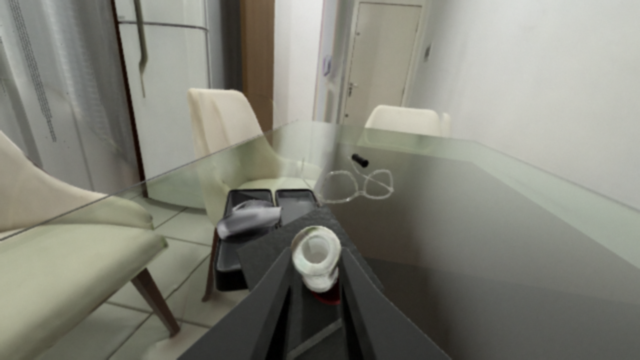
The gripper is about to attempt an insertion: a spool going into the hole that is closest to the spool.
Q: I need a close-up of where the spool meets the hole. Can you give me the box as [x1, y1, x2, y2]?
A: [250, 200, 380, 330]
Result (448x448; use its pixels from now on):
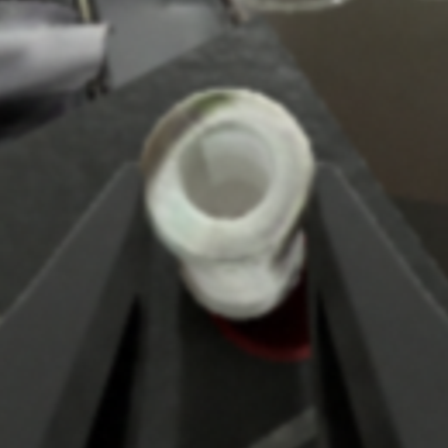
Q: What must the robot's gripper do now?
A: Swing the spool's rear end 8° further from the camera, pivoting on its leading end. Shift the spool 7.0 mm to the right and 2.7 mm nearer to the camera. Then slide it straight in.
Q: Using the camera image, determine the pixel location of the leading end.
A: [240, 249]
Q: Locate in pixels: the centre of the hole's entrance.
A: [284, 262]
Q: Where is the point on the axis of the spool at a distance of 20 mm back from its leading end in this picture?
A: [234, 225]
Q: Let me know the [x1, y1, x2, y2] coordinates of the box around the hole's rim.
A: [206, 186, 363, 348]
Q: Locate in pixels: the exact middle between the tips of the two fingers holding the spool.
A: [229, 198]
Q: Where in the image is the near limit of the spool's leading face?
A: [252, 317]
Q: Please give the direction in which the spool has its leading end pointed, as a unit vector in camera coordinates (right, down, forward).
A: [0.05, 0.52, 0.86]
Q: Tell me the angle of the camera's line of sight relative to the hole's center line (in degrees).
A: 17
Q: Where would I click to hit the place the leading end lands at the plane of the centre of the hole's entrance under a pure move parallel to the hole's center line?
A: [242, 255]
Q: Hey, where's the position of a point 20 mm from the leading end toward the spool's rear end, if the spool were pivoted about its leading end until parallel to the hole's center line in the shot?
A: [230, 207]
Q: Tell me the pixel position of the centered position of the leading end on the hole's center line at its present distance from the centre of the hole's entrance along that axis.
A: [283, 257]
